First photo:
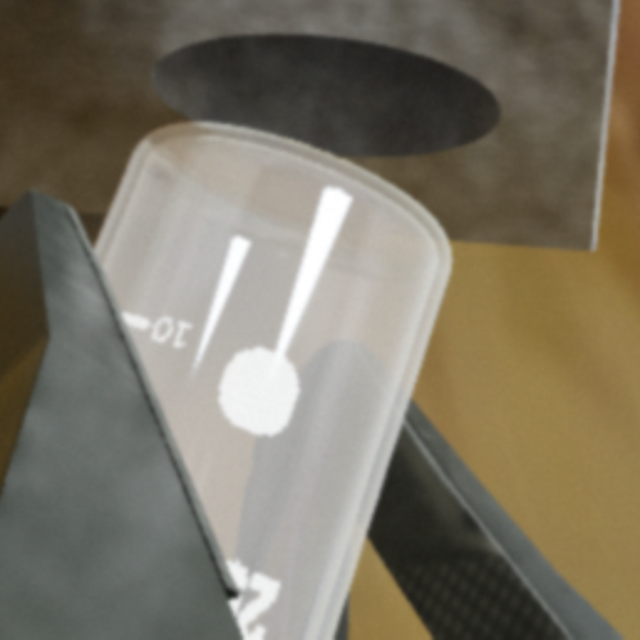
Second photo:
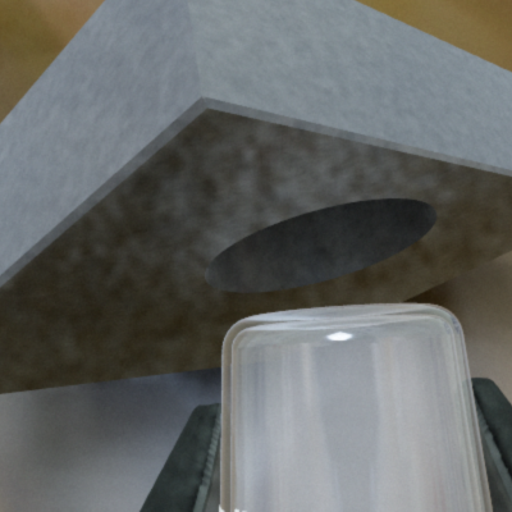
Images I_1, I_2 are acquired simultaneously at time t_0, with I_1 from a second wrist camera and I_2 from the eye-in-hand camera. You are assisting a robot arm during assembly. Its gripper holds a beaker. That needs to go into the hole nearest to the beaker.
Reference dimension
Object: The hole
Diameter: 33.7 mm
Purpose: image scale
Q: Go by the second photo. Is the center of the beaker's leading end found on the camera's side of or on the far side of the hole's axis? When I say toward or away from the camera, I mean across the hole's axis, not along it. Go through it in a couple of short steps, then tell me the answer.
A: The second photo: leading end at (340,312), hole at (324,250)
The first photo: leading end at (299,183), hole at (322,101)
Let g be the gap along the axis, d the offset away from the second photo's camera, and s the offset to the right in the second photo
s ≈ 0.1 mm
In the second photo it looks 8.3 mm out along the axis: 0.96 g + 0.27 d = 8.3
In the first photo it looks -1.4 mm across the axis (right is positive): -0.52 d + 0.85 s = -1.4
Solving: g = 7.8 mm, d = 2.9 mm
Answer: far side
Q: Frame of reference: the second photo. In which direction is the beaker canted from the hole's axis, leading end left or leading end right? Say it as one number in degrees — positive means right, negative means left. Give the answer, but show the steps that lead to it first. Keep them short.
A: Leading end at (340,312)
10 mm back along its center line: (346,397)
If it were straight, that would be at (361,395)
The difference has a component of 14.8 px left
At about 7.79 px/mm, that's 14.8 / 7.79 = 1.9 mm
Its rear end leans asin(1.9 / 10) = 11° that way, so its leading end points right
Answer: 11
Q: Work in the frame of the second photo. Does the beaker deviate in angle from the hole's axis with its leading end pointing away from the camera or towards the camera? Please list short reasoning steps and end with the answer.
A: If it were straight, the beaker would be seen about 80° from end-on
It's seen about 86° from end-on
Its rear end leans 86 - 80 = 6° away from the camera, so its leading end points towards the camera
Answer: towards
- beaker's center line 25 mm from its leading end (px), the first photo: (209,431)
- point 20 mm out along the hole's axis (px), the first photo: (300,304)
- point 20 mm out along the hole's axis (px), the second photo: (365,414)
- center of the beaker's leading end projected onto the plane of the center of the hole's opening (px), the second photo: (326,255)
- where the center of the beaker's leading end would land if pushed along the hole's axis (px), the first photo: (307,108)
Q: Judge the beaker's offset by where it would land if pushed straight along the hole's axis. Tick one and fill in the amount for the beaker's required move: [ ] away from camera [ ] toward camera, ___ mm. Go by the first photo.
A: Toward camera, 2.5 mm
